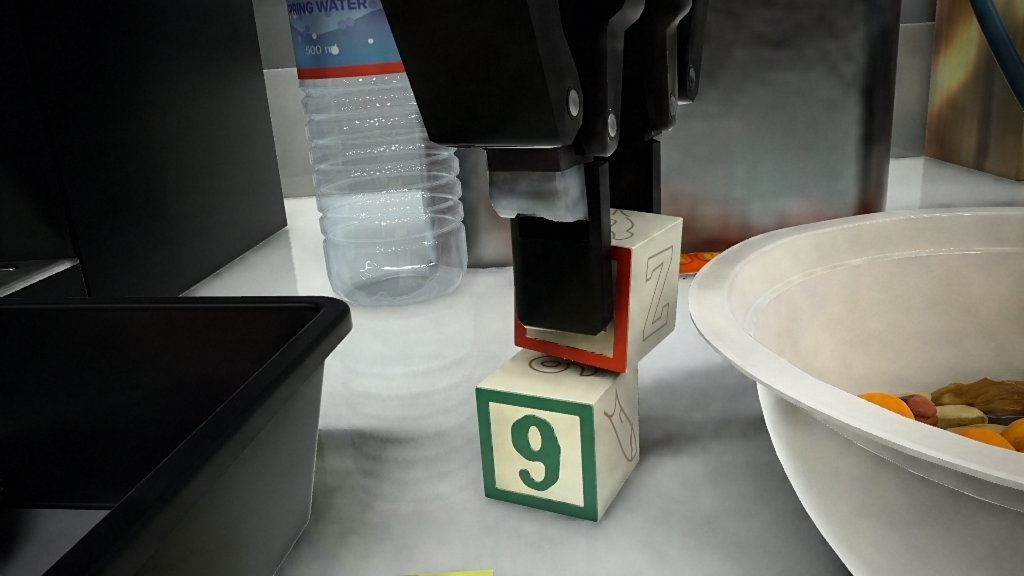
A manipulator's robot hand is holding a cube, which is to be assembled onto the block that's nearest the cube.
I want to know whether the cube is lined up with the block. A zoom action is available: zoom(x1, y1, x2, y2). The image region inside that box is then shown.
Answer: zoom(410, 140, 810, 540)
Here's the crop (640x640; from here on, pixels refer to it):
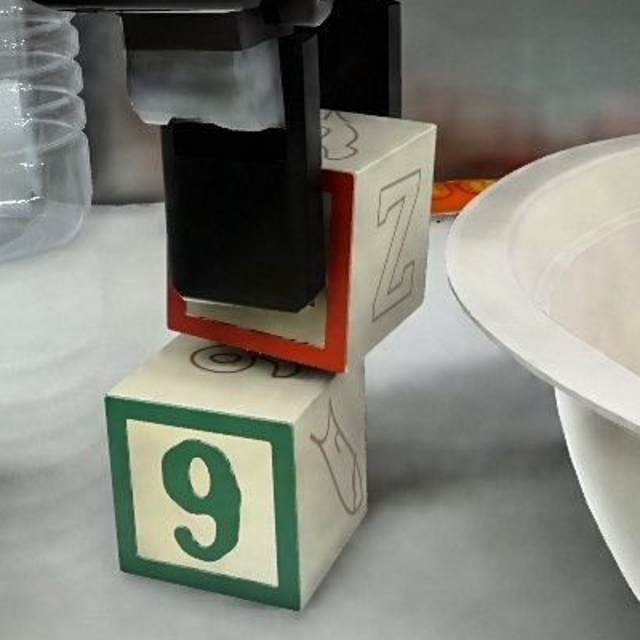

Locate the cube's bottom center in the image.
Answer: (298, 316)

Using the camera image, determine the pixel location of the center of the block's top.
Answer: (238, 367)

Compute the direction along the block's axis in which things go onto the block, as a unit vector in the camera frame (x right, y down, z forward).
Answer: [0.07, 0.95, 0.29]

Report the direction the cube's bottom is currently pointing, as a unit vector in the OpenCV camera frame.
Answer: [0.00, 0.94, 0.34]

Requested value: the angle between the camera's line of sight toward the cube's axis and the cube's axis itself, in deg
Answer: 67

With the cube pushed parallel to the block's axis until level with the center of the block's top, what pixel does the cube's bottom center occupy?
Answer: (299, 342)

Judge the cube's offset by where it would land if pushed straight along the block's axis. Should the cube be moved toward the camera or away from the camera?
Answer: toward the camera

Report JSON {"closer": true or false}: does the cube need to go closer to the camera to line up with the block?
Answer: {"closer": true}

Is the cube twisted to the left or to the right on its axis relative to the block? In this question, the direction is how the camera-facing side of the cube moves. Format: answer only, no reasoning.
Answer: left

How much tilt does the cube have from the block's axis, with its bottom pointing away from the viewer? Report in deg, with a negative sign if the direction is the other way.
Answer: 2
